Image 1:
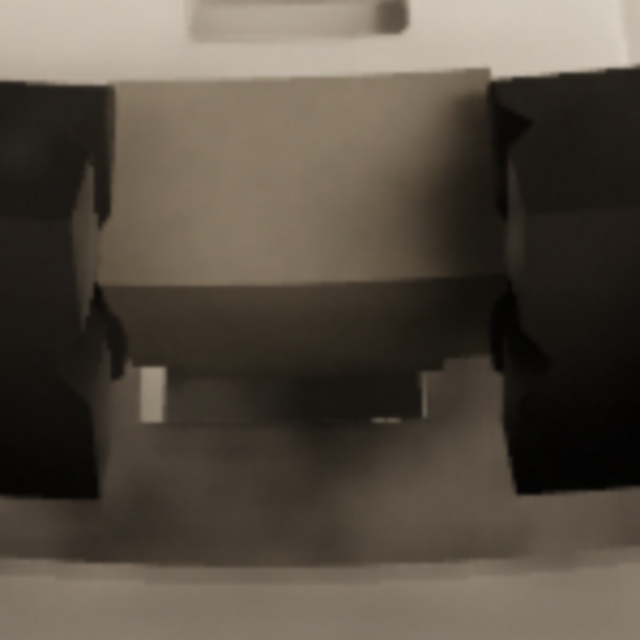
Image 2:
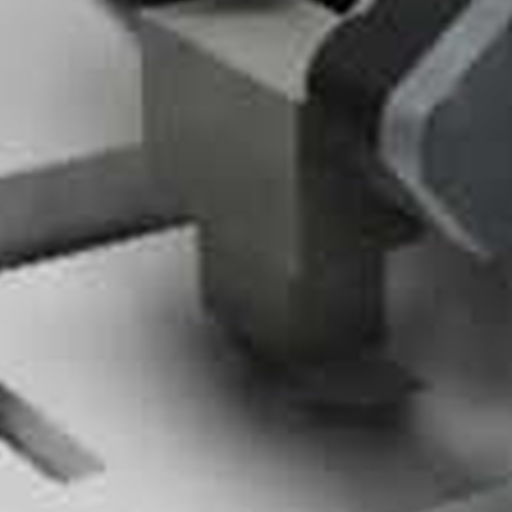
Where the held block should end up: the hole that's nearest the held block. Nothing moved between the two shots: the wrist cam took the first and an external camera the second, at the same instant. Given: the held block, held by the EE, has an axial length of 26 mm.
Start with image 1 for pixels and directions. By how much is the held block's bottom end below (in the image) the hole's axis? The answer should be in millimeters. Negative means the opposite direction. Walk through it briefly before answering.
Leading end at (311, 320), hole at (282, 353)
Gap along the axis ≈ 2.5 mm
Pushed straight in, it lands at (313, 329)
Its miss has a component of 24.1 px toward the top of the picture
Scale that way ≈ 13.67 px/mm
Offset = 24.1 / 13.67 = 1.8 mm
Final answer: -1.8
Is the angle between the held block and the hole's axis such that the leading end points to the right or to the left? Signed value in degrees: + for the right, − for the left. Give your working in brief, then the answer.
Leading end at (311, 320)
20 mm back along its center line: (304, 216)
If it were straight, that would be at (293, 240)
The difference has a component of 10.6 px to the right
At about 18.29 px/mm, that's 10.6 / 18.29 = 0.6 mm
Its tail end leans asin(0.6 / 20) = 2° that way, so its leading end points to the left
Final answer: -2
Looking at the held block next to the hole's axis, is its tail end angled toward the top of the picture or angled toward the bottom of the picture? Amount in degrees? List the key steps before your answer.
Leading end at (311, 320)
20 mm back along its center line: (304, 216)
If it were straight, that would be at (293, 240)
The difference has a component of 24.3 px toward the top of the picture
At about 16.48 px/mm, that's 24.3 / 16.48 = 1.5 mm
Its tail end leans asin(1.5 / 20) = 4° that way, so its leading end points toward the bottom of the picture
Final answer: 4° up
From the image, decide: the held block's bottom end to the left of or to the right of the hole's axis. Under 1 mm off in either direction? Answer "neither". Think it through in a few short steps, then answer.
Leading end at (311, 320), hole at (282, 353)
Gap along the axis ≈ 2.5 mm
Pushed straight in, it lands at (313, 329)
Its miss has a component of 31.6 px to the right
Scale that way ≈ 15.12 px/mm
Offset = 31.6 / 15.12 = 2.1 mm
Final answer: right
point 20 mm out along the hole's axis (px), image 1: (258, 281)
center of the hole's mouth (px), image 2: (315, 353)
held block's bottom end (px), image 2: (285, 320)
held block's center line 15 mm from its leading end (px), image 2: (282, 158)
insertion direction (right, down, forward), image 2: [-0.16, 0.88, 0.45]
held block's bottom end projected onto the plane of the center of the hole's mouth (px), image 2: (283, 347)
